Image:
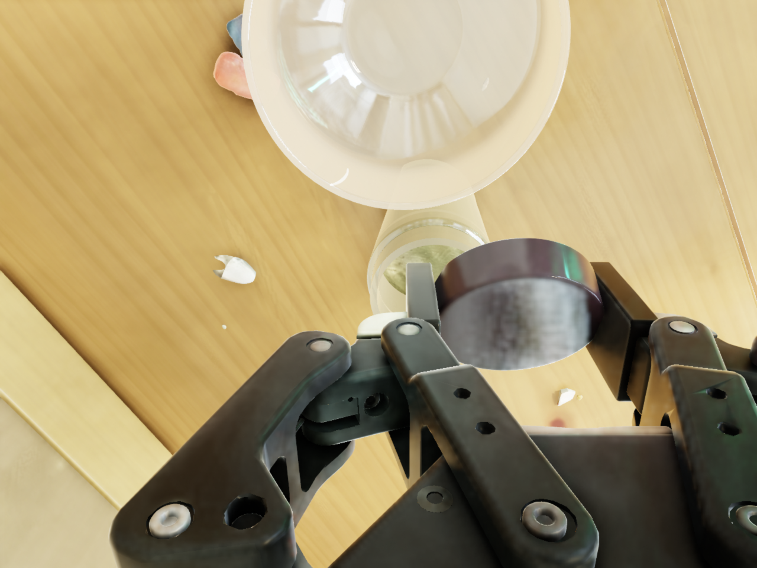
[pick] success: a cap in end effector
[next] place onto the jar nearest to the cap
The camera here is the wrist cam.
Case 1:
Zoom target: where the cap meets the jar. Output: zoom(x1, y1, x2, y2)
zoom(317, 30, 757, 470)
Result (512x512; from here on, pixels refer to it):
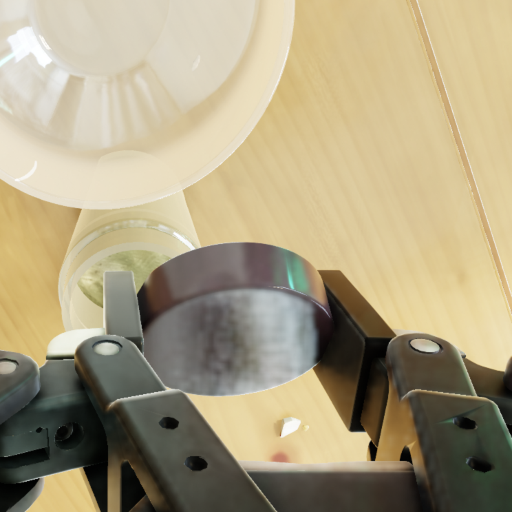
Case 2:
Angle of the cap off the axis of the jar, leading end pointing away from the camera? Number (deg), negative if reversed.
-25
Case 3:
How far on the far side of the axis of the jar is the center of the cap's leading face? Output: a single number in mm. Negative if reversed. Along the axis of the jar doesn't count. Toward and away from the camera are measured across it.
-3
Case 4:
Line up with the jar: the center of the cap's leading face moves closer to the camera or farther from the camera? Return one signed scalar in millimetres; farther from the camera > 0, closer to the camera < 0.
3
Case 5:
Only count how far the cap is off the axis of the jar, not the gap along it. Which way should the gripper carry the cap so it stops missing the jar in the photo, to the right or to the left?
It should carry it to the left.
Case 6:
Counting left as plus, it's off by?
-21 mm
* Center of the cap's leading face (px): (225, 305)
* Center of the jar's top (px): (136, 311)
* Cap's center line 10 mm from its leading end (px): (230, 340)
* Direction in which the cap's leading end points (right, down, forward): [0.02, -0.79, 0.62]
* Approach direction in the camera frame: [0.05, -0.44, 0.90]
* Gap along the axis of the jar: 12 mm
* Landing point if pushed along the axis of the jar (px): (217, 283)
